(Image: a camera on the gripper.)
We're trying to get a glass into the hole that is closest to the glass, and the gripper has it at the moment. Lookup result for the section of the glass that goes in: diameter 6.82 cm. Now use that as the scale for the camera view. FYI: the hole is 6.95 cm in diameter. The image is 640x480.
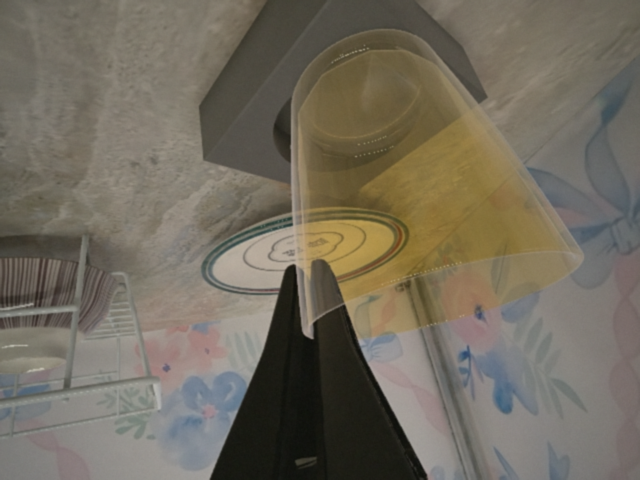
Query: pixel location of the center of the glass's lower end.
[363, 96]
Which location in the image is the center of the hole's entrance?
[347, 128]
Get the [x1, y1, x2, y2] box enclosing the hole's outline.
[273, 65, 420, 171]
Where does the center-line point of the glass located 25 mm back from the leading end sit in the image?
[379, 143]
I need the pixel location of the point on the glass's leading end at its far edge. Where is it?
[374, 139]
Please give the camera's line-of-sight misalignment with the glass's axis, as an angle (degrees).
47
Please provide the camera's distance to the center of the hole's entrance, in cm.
17.8 cm
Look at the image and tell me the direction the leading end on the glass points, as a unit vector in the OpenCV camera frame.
[-0.20, -0.89, 0.41]
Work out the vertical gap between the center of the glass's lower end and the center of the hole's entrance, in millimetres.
1.3
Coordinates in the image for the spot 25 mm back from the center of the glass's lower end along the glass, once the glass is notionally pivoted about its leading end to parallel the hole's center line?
[378, 144]
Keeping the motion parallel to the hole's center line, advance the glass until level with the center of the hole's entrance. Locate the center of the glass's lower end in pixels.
[362, 94]
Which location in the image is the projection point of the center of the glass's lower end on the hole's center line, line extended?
[347, 130]
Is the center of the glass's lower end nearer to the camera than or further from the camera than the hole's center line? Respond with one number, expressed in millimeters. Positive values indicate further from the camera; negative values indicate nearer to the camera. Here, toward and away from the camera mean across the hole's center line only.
-17.5
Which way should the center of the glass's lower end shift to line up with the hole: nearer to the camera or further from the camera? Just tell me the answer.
Further
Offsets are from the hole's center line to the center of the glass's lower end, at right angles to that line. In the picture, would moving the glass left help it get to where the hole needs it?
Yes
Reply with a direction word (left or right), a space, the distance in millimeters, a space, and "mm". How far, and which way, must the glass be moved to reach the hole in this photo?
left 10.8 mm
